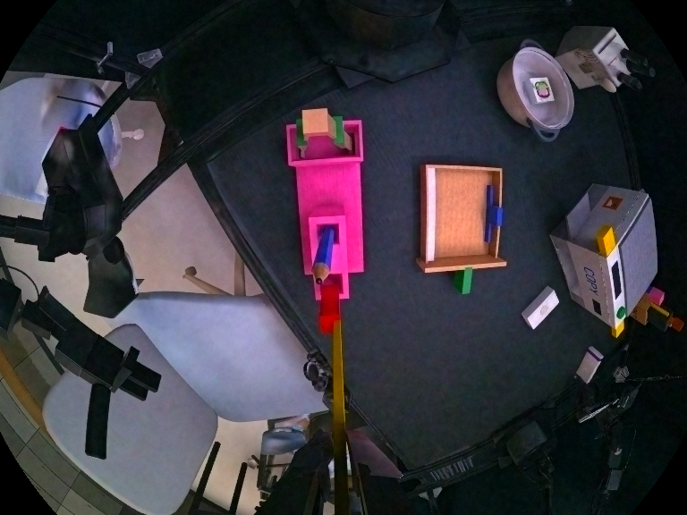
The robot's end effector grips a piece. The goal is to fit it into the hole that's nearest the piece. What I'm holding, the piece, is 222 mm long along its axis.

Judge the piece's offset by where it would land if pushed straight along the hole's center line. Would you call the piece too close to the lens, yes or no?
No
